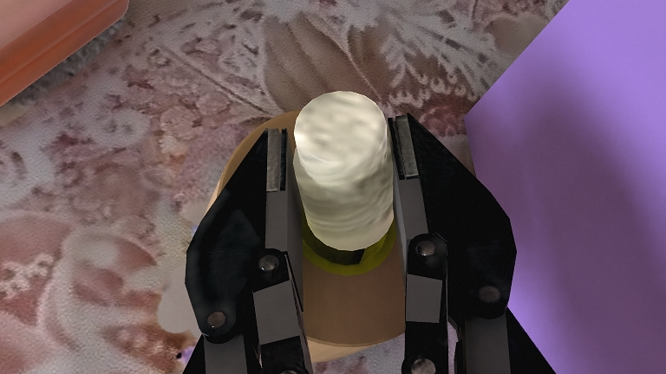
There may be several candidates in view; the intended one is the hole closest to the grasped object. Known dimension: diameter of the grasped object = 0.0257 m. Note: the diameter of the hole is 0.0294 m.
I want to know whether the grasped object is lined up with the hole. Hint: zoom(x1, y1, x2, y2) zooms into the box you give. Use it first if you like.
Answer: zoom(260, 80, 530, 350)
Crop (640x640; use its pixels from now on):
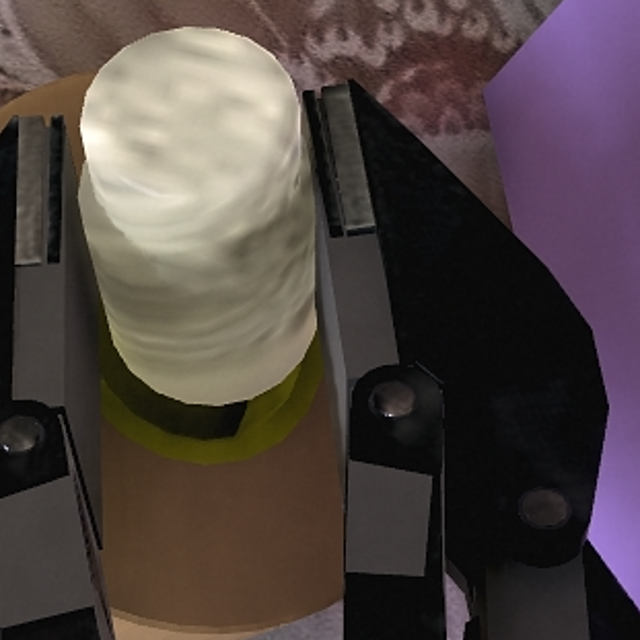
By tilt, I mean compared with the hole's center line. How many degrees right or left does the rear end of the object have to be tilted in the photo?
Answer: 24° right.
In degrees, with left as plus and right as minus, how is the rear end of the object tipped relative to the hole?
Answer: +24°
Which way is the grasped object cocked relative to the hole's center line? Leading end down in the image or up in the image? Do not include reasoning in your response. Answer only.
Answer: Down
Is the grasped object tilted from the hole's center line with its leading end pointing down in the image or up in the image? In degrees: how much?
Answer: Down, 7°
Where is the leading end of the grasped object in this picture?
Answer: (213, 315)
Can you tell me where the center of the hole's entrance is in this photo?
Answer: (196, 327)
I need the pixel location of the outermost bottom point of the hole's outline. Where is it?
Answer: (197, 440)
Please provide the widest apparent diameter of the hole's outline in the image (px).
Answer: 233 px
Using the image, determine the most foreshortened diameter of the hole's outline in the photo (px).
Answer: 203 px
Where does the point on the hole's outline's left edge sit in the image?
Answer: (84, 313)
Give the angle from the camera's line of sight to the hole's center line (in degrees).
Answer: 29°
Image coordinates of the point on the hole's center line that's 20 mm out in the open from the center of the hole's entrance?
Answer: (257, 270)
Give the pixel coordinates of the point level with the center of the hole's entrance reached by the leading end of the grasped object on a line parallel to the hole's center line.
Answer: (199, 329)
